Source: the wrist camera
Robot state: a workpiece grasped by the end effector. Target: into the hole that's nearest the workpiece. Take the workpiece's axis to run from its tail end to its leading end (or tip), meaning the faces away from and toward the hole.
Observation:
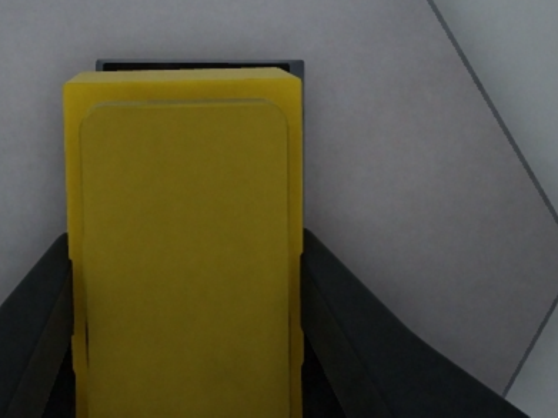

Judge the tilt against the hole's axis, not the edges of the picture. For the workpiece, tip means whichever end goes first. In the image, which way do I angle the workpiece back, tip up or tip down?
Tip down

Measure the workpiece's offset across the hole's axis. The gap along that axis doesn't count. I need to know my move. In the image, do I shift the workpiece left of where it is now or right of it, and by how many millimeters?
Right of it, 3 mm
